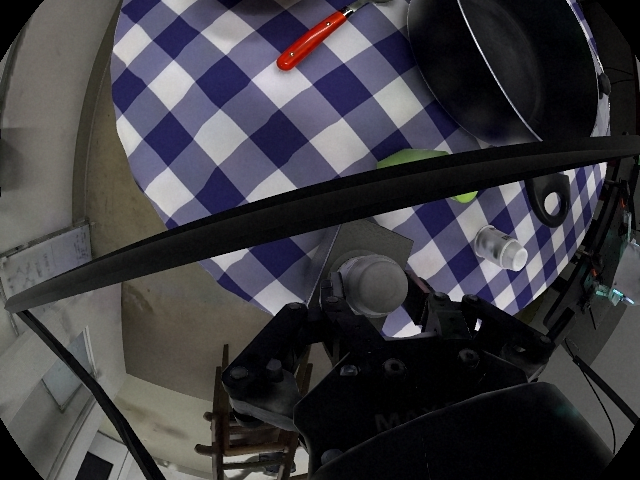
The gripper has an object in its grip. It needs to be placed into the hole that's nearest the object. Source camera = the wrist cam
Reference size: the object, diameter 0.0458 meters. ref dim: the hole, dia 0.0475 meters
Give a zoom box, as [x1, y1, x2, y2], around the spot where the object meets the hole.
[310, 210, 450, 350]
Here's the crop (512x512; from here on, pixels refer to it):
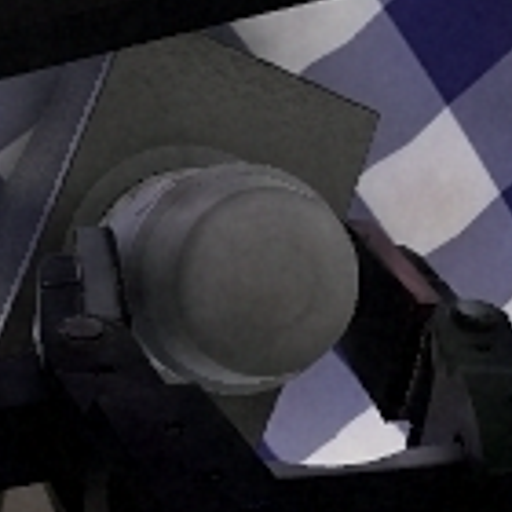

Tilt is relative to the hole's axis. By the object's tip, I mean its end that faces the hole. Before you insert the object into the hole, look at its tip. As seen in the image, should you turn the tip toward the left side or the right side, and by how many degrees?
The left side, 5 degrees

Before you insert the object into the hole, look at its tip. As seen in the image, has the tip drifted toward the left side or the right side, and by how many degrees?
The right side, 5 degrees

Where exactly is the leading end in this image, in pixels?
(191, 272)

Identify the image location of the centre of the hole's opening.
(186, 269)

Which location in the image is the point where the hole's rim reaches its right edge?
(280, 266)

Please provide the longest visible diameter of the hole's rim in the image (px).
201 px

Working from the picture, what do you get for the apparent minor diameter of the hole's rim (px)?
193 px

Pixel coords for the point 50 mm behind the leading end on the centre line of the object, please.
(242, 278)

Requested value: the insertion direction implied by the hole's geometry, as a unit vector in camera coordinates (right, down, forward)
[-0.10, 0.13, 0.99]

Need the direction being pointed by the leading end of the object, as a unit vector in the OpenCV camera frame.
[0.00, 0.15, 0.99]

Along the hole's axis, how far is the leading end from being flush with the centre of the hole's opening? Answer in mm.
Unclear from nearly end-on: about 9 to 32 mm. A side view would settle it.

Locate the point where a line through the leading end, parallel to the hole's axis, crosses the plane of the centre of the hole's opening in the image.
(177, 270)
